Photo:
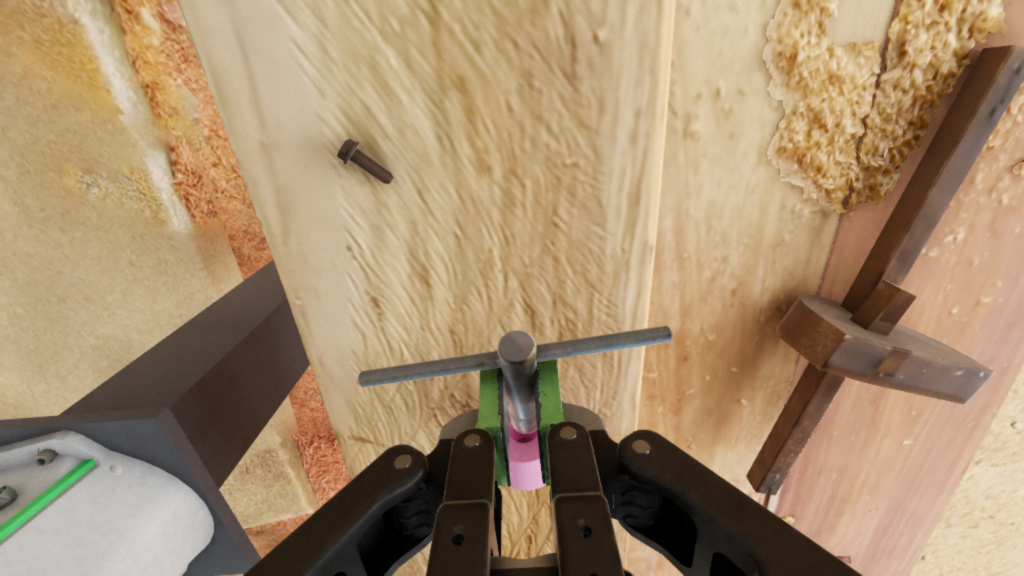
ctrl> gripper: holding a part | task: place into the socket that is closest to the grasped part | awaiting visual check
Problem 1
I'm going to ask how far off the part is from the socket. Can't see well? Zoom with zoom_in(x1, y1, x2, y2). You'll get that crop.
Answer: zoom_in(440, 290, 600, 450)
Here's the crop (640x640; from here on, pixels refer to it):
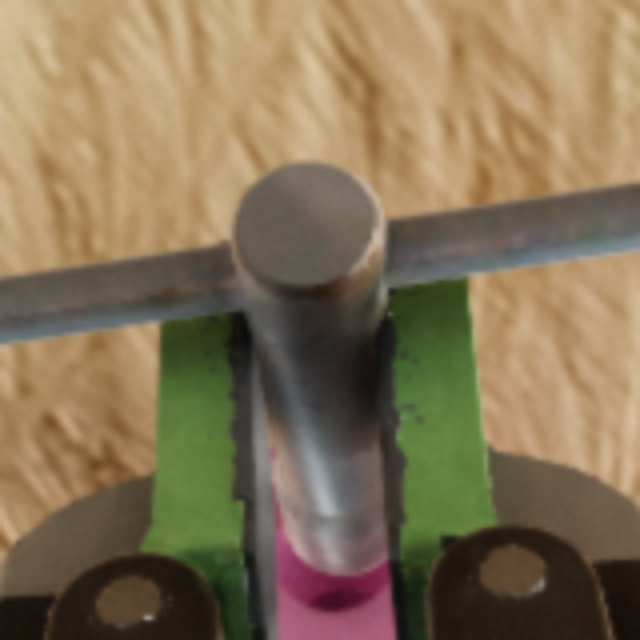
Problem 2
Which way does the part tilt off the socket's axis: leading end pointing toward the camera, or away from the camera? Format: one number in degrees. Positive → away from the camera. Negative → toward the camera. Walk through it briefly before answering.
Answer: Leading end at (344, 516)
50 mm back along its center line: (322, 352)
If it were straight, that would be at (314, 249)
The difference has a component of 94.9 px toward the camera
At about 8.29 px/mm, that's 94.9 / 8.29 = 11.4 mm
Its tail end leans asin(11.4 / 50) = 13° that way, so its leading end points away from the camera
Answer: 13
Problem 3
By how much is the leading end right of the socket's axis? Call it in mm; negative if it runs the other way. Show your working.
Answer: Leading end at (344, 516), socket at (334, 552)
Gap along the axis ≈ 8.3 mm
Pushed straight in, it lands at (348, 552)
Its miss has a component of 14.1 px right
Scale that way ≈ 8.13 px/mm
Offset = 14.1 / 8.13 = 1.7 mm
Answer: 1.7
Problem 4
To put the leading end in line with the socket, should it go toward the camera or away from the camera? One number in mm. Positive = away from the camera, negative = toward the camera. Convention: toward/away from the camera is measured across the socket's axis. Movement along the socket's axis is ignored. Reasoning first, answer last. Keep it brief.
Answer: Leading end at (344, 516), socket at (334, 552)
Gap along the axis ≈ 8.3 mm
Pushed straight in, it lands at (348, 552)
Its miss has a component of 1.7 px toward the camera
Scale that way ≈ 7.48 px/mm
Offset = 1.7 / 7.48 = 0.2 mm
Answer: 0.2
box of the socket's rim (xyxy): [271, 496, 396, 611]
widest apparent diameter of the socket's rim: 126 px
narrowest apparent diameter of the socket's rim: 115 px
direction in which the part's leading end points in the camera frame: [0.07, 0.57, 0.82]
